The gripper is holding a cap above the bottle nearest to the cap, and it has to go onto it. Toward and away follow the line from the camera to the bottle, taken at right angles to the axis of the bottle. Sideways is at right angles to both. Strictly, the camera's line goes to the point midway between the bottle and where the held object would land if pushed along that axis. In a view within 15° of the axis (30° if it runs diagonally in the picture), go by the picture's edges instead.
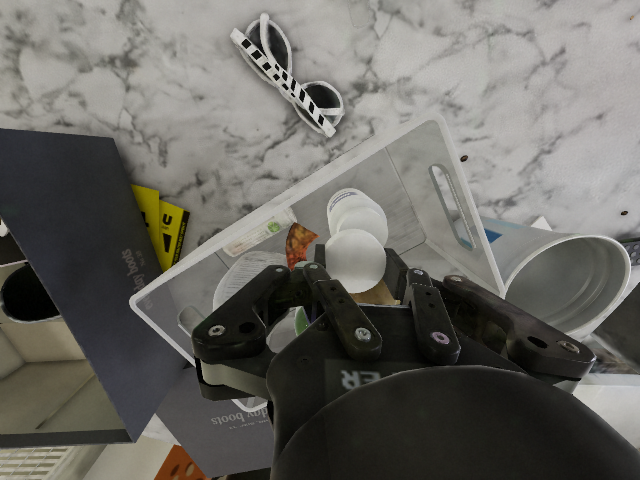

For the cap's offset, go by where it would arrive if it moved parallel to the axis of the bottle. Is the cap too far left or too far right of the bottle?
left
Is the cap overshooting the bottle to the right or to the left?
left
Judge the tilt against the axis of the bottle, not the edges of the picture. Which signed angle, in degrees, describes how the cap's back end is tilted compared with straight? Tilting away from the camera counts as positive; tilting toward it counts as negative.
-4°
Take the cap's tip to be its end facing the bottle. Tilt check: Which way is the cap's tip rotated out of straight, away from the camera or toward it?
The tip is rotated 4° away from the camera.
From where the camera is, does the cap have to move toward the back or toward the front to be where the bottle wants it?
front
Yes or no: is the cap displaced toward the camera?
No
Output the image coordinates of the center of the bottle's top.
[363, 235]
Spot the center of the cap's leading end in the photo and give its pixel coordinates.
[351, 258]
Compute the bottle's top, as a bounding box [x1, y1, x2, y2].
[338, 211, 388, 257]
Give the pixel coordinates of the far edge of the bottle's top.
[372, 256]
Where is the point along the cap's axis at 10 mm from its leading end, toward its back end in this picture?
[353, 263]
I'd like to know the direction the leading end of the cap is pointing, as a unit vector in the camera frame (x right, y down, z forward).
[-0.01, -0.28, 0.96]
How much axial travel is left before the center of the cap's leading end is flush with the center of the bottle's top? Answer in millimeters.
14 mm
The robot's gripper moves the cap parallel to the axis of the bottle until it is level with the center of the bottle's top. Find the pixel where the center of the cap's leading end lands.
[349, 250]
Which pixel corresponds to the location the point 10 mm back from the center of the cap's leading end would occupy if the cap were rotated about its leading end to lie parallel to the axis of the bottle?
[353, 263]
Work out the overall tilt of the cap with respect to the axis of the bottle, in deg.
4
